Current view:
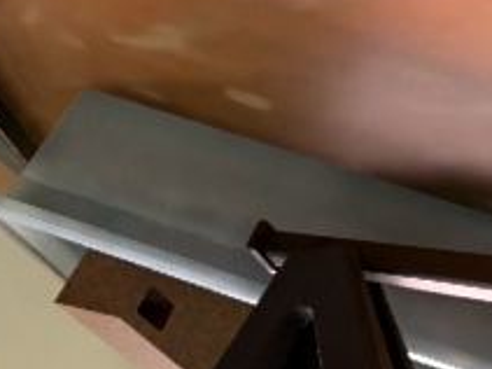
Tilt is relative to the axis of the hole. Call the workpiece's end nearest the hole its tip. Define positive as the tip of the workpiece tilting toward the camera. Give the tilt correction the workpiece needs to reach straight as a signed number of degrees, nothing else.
2
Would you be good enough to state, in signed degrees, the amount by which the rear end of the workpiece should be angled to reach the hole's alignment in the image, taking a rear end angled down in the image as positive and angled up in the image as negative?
-2°
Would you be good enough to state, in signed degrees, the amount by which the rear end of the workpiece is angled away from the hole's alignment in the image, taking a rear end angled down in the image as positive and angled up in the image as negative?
+2°
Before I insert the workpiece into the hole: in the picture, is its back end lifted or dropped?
Dropped
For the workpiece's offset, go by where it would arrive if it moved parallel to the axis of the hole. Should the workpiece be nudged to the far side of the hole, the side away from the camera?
Yes
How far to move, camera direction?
20 mm away from the camera.
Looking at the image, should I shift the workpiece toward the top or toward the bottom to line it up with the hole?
Shift it toward the bottom of the image.
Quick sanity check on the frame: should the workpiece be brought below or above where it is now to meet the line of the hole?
Below
